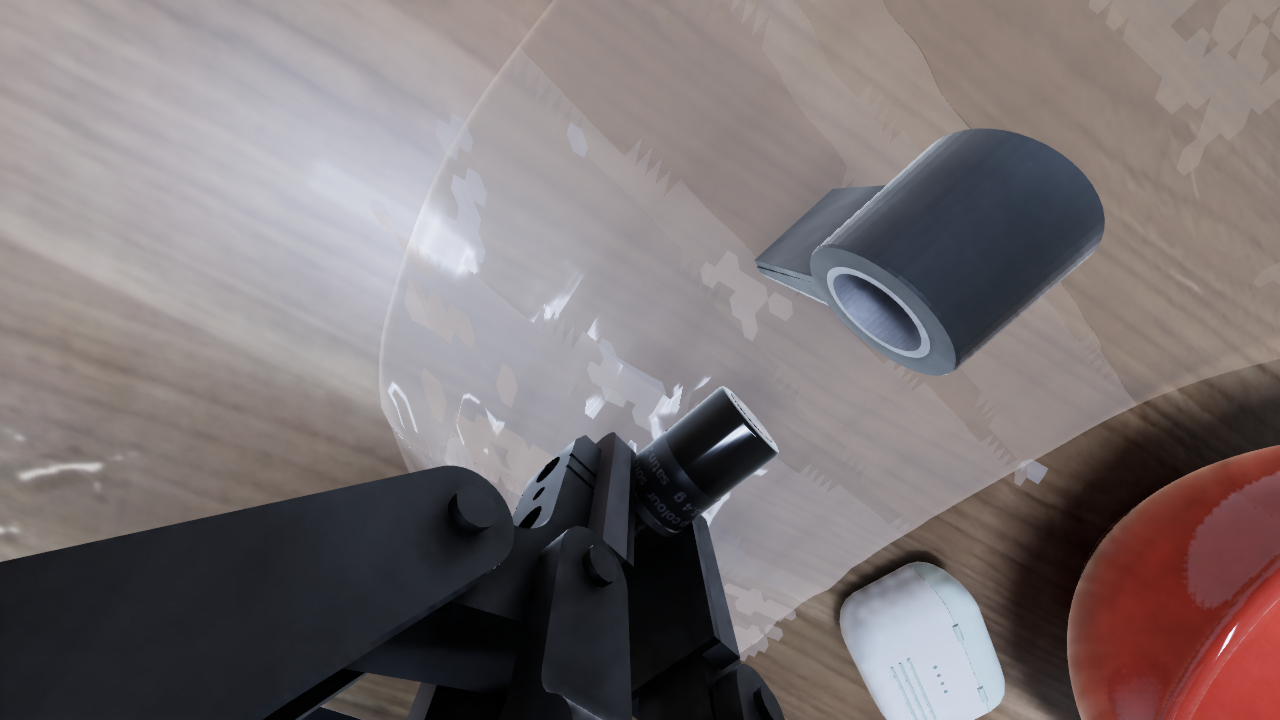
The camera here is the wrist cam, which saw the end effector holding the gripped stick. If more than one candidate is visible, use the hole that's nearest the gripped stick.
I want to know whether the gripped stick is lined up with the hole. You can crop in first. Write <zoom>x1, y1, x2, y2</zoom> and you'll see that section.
<zoom>540, 180, 1040, 680</zoom>
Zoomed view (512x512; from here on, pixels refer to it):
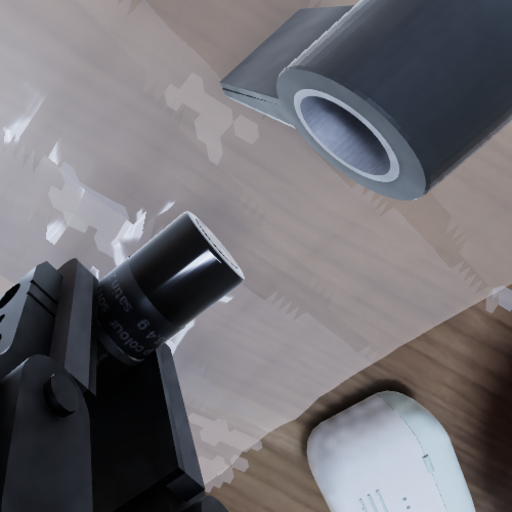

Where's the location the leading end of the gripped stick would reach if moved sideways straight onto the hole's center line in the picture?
(219, 243)

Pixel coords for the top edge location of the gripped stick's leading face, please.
(188, 208)

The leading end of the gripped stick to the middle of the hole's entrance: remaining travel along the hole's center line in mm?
31 mm

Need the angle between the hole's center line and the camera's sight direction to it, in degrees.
69 deg

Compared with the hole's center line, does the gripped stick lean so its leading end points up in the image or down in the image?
Down

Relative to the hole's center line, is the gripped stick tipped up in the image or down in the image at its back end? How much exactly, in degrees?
Up, 3 deg

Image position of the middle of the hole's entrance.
(342, 136)

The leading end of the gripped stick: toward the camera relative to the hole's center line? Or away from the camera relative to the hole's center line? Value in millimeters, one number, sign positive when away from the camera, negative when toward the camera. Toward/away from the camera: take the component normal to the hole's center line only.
4

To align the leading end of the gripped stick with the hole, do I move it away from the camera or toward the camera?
Toward

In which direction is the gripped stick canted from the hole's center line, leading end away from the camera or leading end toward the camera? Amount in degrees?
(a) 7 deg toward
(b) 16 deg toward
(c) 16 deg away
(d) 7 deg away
a

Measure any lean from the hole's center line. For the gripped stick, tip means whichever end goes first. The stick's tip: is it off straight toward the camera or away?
Toward, by 7°.

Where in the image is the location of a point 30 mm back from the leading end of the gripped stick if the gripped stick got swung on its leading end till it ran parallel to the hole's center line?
(109, 337)

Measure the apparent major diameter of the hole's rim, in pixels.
112 px

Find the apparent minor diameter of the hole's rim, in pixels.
42 px

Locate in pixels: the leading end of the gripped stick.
(217, 242)

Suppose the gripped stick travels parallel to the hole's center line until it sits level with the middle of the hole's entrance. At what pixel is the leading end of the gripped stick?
(334, 139)

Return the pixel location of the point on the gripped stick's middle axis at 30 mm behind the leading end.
(109, 328)

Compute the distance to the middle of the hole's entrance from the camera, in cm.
9.5 cm
